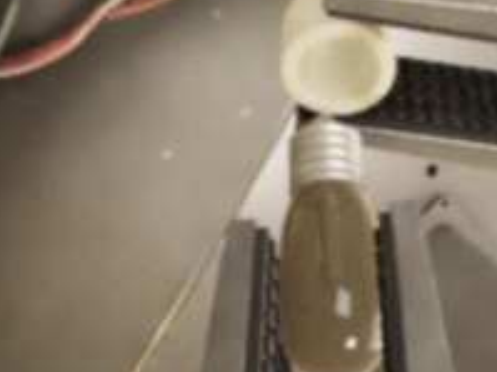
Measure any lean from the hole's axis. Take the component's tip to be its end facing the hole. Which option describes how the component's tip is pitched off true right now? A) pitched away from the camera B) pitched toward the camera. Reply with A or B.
B
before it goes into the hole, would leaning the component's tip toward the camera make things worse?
yes
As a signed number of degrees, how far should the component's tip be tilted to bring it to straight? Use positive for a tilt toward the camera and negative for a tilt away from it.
-15°
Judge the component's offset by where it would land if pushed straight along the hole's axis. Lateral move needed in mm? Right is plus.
2.8 mm
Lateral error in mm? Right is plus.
-2.8 mm
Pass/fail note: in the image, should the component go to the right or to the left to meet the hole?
To the right
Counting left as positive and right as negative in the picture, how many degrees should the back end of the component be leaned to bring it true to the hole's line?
3°
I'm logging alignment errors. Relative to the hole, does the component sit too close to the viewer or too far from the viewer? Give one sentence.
It sits too far from the viewer.
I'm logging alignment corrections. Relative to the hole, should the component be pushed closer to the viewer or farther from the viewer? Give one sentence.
It should be pushed closer to the viewer.
